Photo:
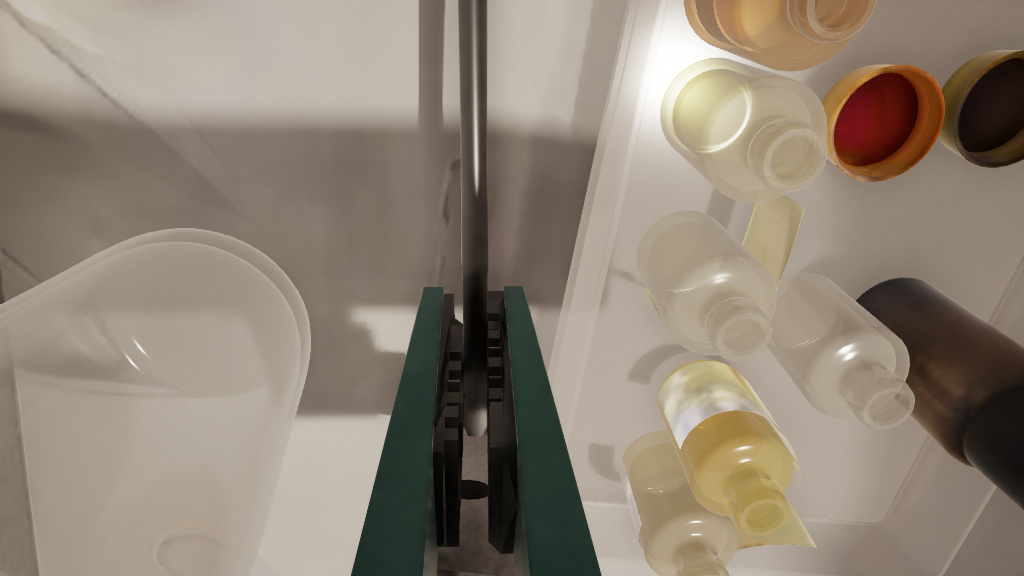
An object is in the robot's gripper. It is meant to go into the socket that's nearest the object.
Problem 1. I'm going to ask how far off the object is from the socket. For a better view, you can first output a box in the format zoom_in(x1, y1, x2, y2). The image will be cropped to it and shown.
zoom_in(320, 280, 580, 540)
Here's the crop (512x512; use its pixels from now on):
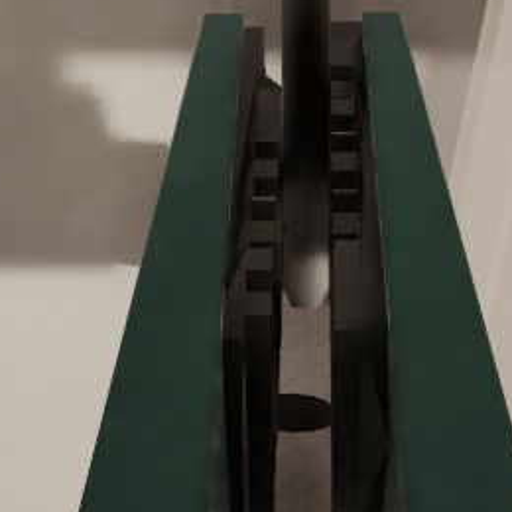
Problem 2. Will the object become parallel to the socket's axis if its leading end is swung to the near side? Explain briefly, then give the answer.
If it were straight, the object would be seen about 52° from end-on
It's seen about 60° from end-on
Its tail end leans 60 - 52 = 8° to the far side, so its leading end points to the near side
=> no
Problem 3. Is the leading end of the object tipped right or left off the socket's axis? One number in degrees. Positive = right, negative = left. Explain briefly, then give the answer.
Leading end at (308, 306)
30 mm back along its center line: (306, 60)
If it were straight, that would be at (347, 79)
The difference has a component of 43.7 px left
At about 9.36 px/mm, that's 43.7 / 9.36 = 4.7 mm
Its tail end leans asin(4.7 / 30) = 9° that way, so its leading end points right
=> 9
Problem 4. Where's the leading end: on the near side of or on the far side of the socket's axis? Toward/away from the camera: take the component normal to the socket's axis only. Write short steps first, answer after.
Leading end at (308, 306), socket at (293, 412)
Gap along the axis ≈ 9.0 mm
Pushed straight in, it lands at (298, 367)
Its miss has a component of 45.7 px to the far side
Scale that way ≈ 5.96 px/mm
Offset = 45.7 / 5.96 = 7.7 mm
=> far side
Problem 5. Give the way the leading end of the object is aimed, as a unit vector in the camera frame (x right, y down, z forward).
[-0.01, 0.96, 0.29]
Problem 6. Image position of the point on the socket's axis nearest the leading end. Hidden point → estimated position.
(304, 350)
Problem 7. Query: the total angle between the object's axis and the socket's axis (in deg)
12
